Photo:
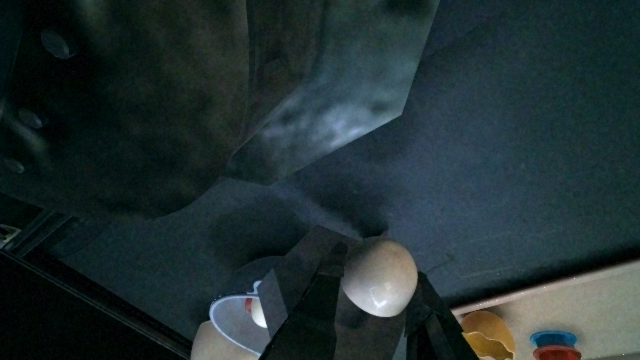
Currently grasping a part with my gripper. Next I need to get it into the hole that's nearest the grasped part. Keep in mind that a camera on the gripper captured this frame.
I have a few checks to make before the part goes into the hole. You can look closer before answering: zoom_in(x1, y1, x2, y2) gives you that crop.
zoom_in(300, 210, 450, 360)
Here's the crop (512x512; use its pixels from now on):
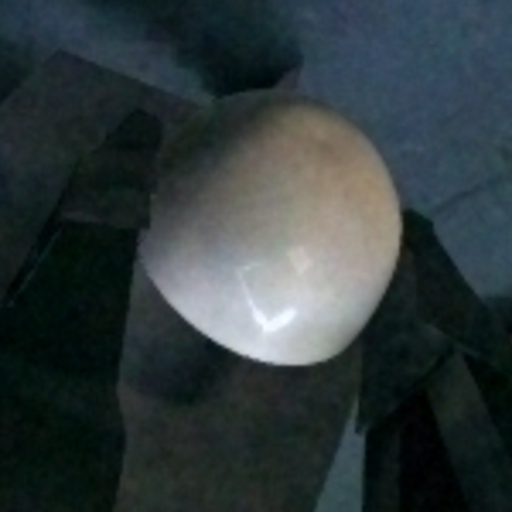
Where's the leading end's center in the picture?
x=249, y=246
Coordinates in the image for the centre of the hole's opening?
x=159, y=278
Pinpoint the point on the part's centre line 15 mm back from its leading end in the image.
x=288, y=189
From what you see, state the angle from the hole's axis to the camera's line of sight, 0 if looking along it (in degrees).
40°
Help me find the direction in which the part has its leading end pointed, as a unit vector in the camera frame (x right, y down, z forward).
[-0.28, 0.76, 0.59]
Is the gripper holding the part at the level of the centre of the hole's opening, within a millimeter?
No
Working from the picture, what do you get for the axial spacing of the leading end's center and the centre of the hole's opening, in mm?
19.4 mm
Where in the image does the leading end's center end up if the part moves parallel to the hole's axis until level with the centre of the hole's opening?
x=183, y=293
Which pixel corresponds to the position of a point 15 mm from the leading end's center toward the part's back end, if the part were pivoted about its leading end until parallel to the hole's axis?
x=308, y=204
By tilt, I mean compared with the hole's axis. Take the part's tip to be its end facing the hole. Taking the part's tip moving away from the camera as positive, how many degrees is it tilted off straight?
4°
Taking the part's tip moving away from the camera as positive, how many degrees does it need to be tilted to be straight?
-4°
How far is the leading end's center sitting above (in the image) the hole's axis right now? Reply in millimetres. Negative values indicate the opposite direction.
-4.1
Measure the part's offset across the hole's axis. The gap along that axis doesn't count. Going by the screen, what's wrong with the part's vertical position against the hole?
It's low
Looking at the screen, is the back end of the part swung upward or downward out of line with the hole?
upward
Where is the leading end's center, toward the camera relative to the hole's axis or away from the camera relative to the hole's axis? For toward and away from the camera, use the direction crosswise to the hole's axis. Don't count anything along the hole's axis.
Away
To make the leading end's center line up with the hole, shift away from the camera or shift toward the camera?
Toward
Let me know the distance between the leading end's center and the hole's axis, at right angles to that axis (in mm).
4.9 mm
